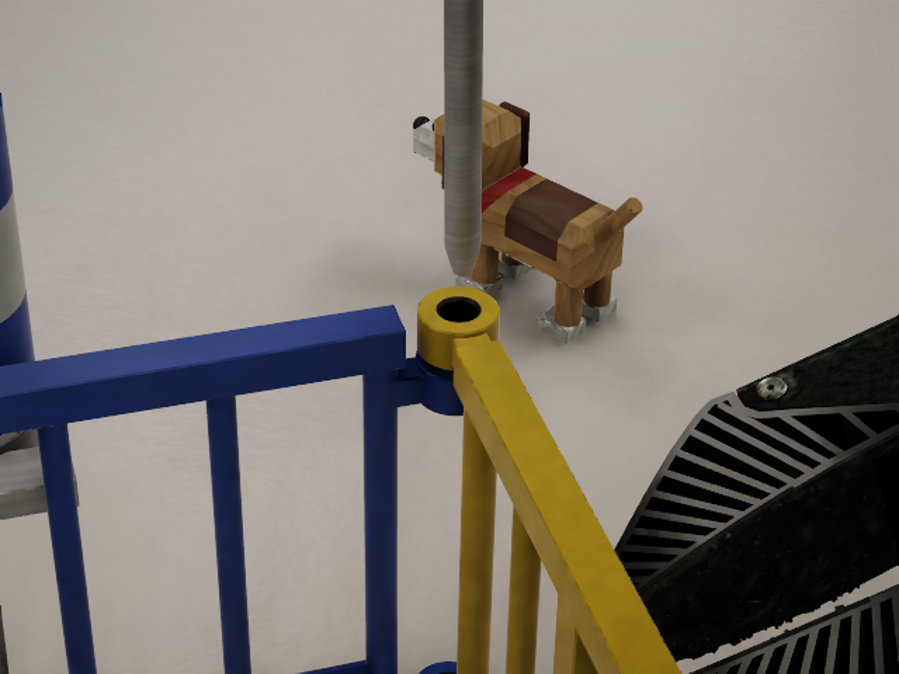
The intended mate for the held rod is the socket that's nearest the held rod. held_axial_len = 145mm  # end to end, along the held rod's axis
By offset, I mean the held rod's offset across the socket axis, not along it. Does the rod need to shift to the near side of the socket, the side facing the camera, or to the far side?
far
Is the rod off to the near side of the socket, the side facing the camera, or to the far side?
near
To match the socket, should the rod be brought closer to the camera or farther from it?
Farther
